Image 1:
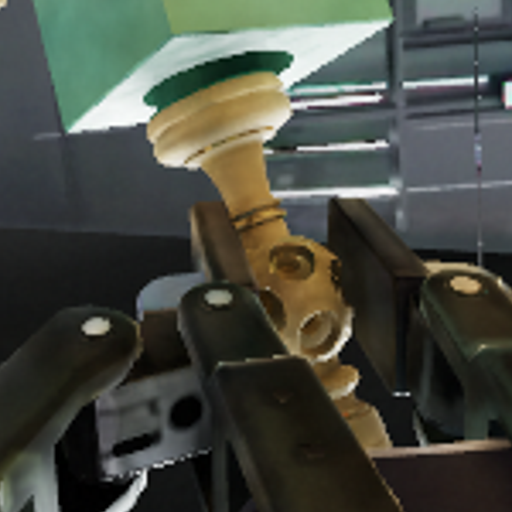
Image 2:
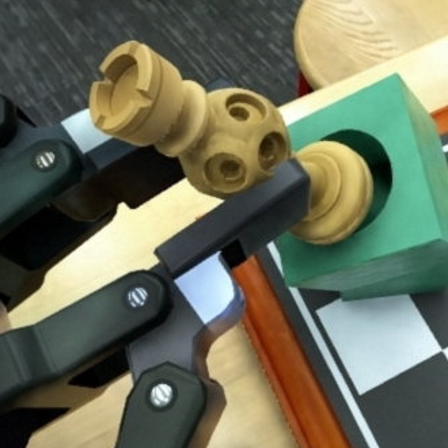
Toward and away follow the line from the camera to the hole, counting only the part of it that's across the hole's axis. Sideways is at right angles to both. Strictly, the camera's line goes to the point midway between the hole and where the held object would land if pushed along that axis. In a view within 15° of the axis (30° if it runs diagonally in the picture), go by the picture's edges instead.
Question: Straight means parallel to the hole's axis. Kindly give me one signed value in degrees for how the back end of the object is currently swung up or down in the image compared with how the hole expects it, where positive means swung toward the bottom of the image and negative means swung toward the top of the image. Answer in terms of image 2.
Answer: -2°
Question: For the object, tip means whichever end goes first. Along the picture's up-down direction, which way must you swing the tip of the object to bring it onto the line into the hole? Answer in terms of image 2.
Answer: Upward
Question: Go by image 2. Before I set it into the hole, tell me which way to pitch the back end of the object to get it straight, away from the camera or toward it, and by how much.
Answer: Toward the camera by 4°
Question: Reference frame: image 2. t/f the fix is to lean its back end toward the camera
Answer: true
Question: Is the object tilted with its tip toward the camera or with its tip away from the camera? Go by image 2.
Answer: It's tilted 4° with its tip toward the camera.
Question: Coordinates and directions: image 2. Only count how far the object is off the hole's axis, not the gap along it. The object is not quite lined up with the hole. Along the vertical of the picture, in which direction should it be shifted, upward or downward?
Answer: Upward
